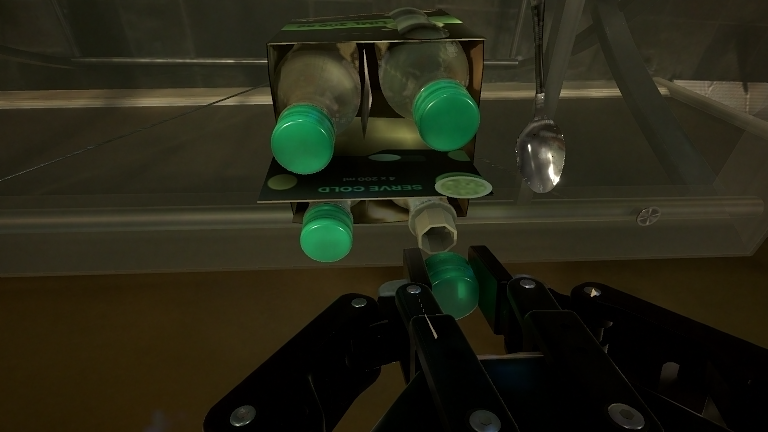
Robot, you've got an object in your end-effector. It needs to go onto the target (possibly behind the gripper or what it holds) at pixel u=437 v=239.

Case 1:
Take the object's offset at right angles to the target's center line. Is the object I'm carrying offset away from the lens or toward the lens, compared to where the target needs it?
It's offset away from the lens.

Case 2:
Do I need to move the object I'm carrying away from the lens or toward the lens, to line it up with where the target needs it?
I need to move it toward the lens.

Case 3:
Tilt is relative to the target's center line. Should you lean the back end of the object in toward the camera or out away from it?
away

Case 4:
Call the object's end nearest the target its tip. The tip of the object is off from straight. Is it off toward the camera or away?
away

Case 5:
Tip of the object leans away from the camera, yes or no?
Yes

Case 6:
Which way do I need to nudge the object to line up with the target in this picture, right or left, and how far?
Right, 1.6 mm

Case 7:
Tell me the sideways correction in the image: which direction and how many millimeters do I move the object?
Right, 1.6 mm
